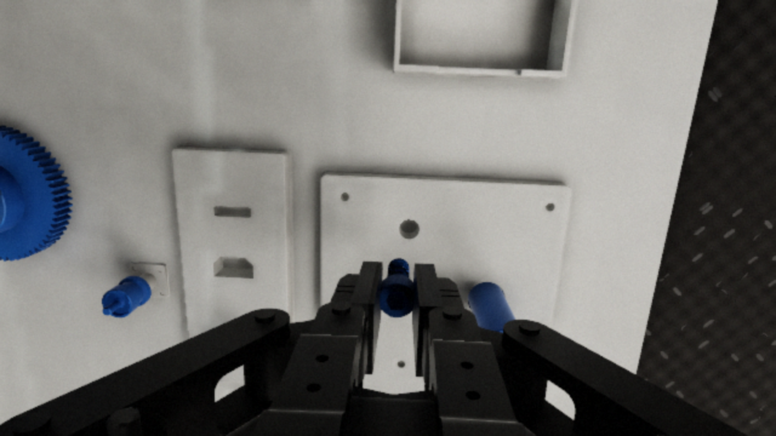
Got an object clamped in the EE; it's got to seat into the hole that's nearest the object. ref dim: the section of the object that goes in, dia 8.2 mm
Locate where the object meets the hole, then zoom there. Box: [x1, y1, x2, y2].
[330, 180, 460, 310]
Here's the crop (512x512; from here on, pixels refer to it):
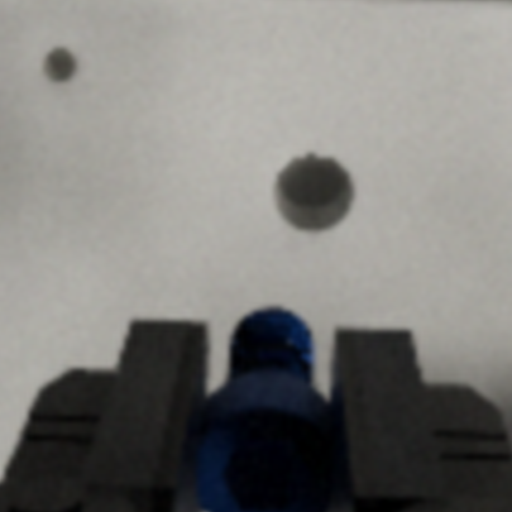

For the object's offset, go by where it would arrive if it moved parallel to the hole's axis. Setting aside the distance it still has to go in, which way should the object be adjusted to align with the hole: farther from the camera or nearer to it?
Nearer

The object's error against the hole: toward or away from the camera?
Away

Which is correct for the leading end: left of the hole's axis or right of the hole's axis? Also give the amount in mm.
Left, 5 mm

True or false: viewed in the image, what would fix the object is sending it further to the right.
True

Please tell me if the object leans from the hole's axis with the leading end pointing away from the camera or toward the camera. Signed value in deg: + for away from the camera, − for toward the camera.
-1
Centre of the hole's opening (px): (312, 193)
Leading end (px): (271, 344)
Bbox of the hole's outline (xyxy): [273, 156, 352, 231]
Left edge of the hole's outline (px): (273, 194)
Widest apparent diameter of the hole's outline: 78 px
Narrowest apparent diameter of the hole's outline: 74 px
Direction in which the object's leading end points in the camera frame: [0.04, -0.29, 0.96]
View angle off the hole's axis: 17°
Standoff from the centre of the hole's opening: 27 mm
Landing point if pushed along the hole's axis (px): (274, 255)
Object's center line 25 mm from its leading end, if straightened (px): (269, 453)
